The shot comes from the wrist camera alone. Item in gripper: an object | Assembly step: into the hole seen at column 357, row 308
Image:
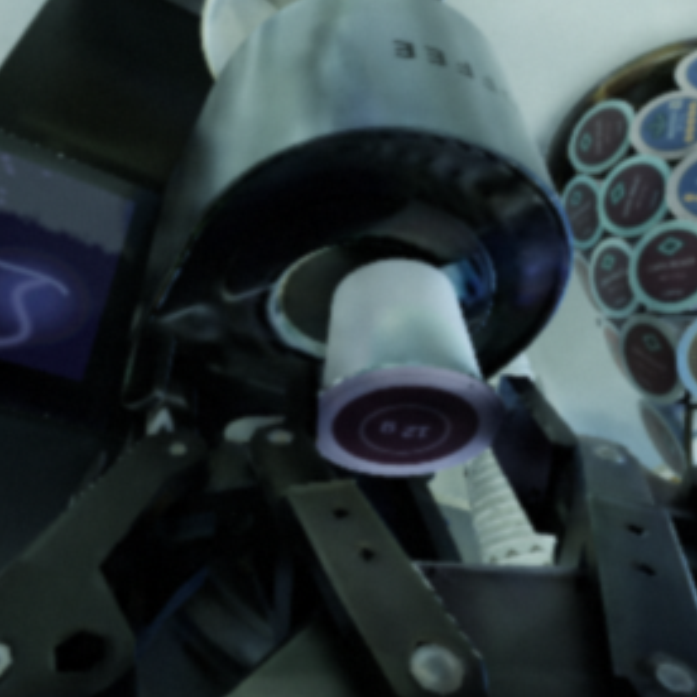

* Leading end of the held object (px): (393, 302)
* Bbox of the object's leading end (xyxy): [332, 257, 455, 340]
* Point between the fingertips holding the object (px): (401, 400)
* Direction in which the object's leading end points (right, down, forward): [0.02, -0.72, 0.69]
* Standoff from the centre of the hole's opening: 4.2 mm
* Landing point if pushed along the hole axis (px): (391, 292)
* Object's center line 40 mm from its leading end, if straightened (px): (406, 414)
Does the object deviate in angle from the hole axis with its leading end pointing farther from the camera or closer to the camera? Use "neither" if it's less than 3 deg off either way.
neither
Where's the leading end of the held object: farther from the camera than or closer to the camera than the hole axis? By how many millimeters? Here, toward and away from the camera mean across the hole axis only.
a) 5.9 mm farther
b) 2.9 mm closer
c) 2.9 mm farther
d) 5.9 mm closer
d
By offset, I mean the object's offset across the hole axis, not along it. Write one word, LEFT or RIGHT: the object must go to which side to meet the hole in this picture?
LEFT
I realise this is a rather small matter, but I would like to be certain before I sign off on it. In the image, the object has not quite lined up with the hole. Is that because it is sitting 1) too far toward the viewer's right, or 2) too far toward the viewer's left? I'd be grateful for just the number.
1
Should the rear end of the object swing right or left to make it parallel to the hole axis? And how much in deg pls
Right, 1 deg
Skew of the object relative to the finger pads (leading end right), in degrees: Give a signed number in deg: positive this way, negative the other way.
-1
